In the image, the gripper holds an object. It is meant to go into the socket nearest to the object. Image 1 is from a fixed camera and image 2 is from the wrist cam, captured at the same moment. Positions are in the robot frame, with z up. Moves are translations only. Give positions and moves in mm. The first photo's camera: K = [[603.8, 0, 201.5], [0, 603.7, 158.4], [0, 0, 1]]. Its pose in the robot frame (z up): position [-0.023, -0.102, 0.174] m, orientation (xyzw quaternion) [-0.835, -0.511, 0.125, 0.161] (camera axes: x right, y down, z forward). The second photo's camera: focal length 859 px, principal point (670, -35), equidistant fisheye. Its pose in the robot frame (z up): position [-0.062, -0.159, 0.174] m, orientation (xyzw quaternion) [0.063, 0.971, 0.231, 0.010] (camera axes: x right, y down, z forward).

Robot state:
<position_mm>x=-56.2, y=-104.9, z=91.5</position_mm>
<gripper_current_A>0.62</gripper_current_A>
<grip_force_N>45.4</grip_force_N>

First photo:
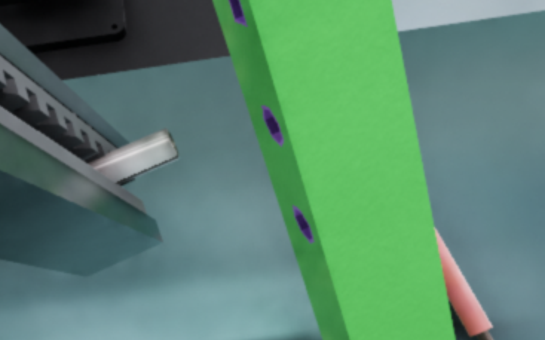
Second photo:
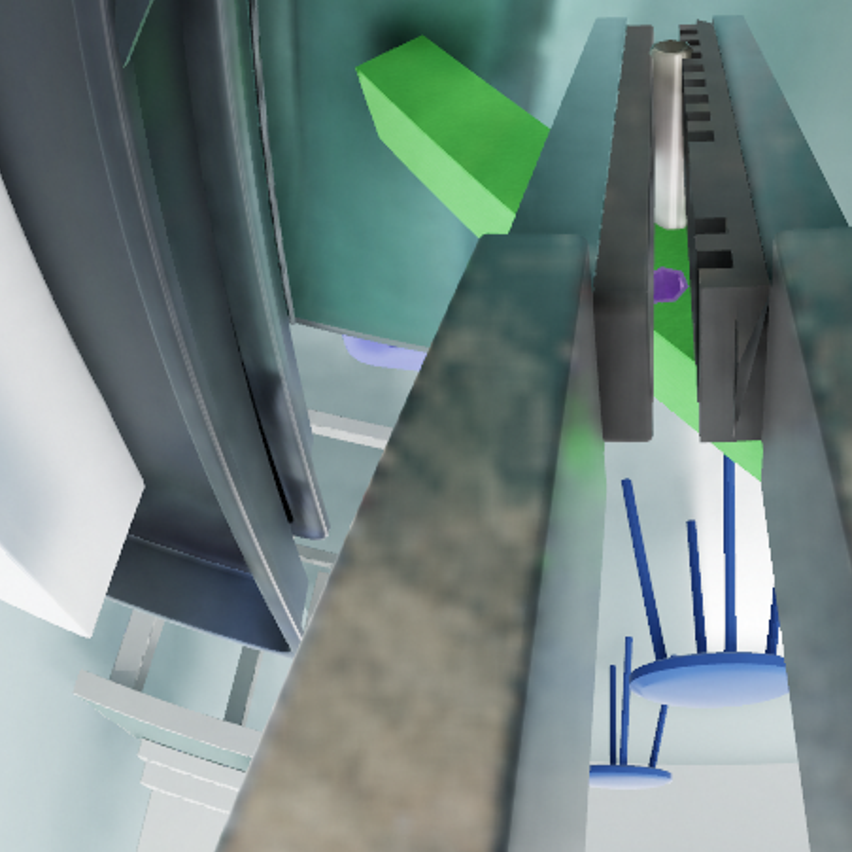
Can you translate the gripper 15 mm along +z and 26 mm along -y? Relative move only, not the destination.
x=0.0, y=-26.0, z=15.0

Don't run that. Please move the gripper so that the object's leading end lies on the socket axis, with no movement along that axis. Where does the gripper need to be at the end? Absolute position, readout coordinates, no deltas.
x=-53.5, y=-104.9, z=89.3
